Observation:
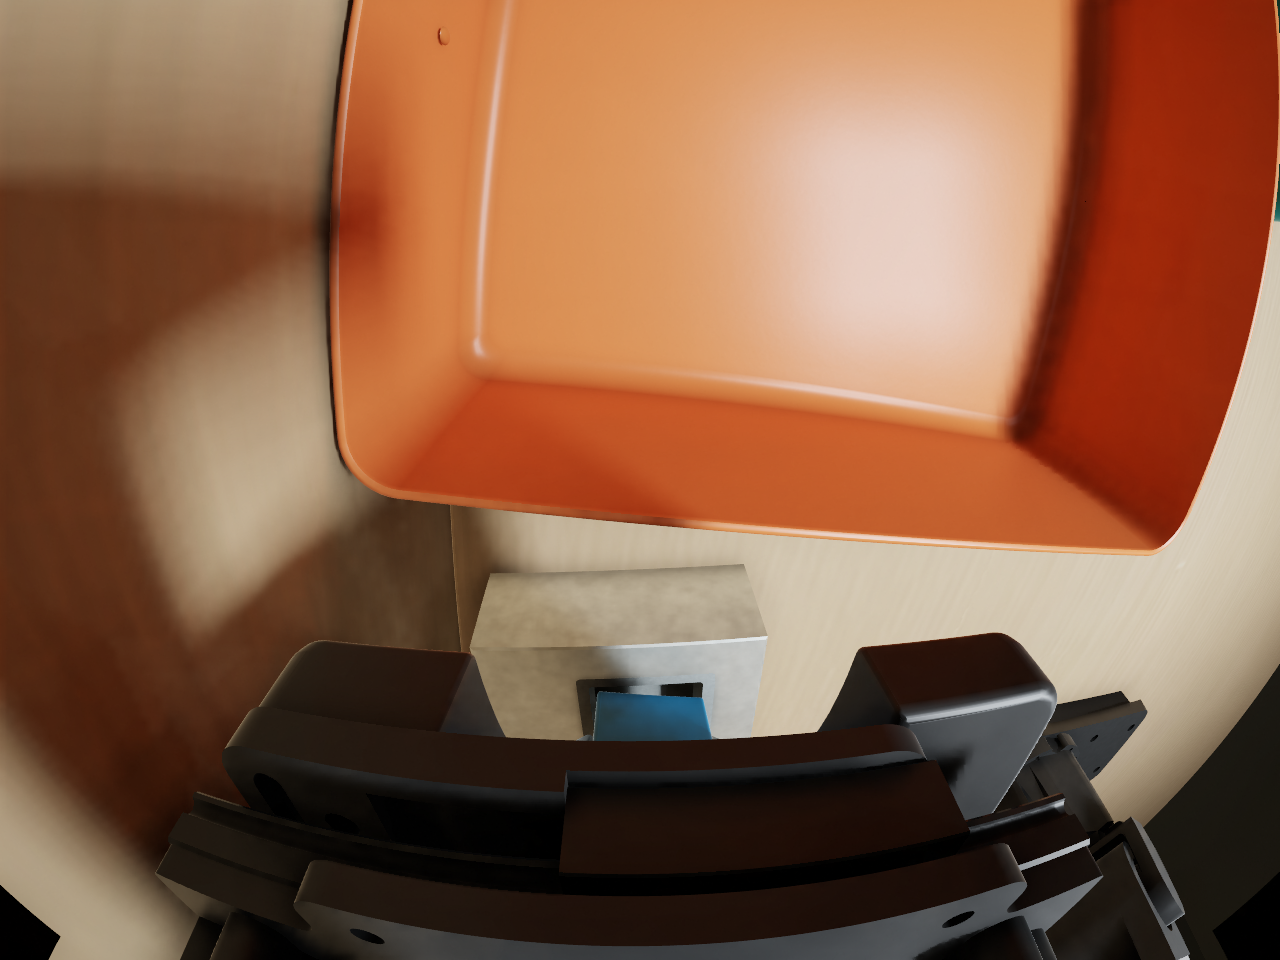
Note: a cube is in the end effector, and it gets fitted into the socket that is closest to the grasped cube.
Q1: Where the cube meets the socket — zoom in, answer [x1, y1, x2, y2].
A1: [560, 620, 750, 810]
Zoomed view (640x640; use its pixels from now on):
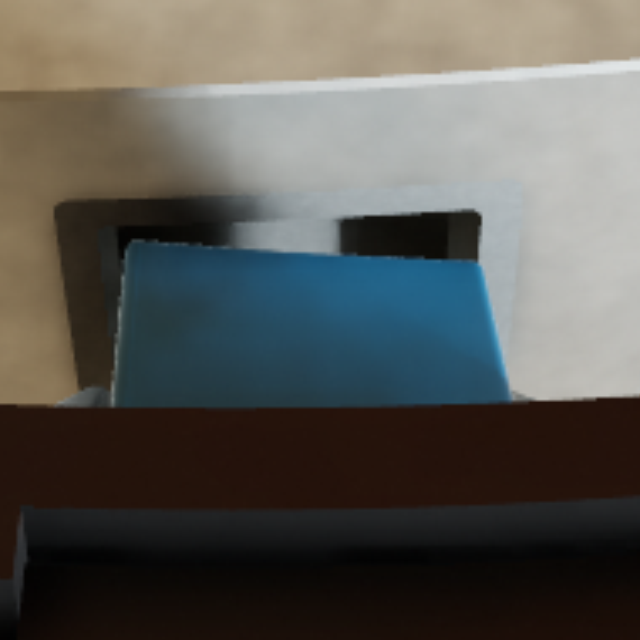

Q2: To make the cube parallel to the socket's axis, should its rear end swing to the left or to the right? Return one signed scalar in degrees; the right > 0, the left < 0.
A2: 0

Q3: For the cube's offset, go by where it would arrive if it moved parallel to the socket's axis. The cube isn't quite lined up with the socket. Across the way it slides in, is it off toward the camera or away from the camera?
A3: toward

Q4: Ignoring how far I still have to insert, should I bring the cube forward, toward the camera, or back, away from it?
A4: I should bring it back.

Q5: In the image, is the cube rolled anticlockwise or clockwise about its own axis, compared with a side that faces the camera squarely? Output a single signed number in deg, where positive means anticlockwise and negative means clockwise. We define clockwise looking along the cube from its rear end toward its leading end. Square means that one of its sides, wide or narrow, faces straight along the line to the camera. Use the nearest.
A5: -8

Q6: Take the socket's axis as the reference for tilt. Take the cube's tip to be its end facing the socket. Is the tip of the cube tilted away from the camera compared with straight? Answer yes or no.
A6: yes

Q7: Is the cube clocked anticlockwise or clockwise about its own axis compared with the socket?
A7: clockwise

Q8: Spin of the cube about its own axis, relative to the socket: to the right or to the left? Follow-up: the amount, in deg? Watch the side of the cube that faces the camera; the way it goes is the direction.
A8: 7° right

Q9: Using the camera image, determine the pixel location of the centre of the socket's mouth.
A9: (292, 338)

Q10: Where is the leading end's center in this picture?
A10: (289, 389)

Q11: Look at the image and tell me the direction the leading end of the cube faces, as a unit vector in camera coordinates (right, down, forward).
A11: [-0.02, -0.17, 0.99]

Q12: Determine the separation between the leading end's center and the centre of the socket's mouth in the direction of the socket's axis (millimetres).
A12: 8.3

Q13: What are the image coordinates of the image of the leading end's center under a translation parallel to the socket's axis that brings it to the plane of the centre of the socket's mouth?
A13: (284, 317)
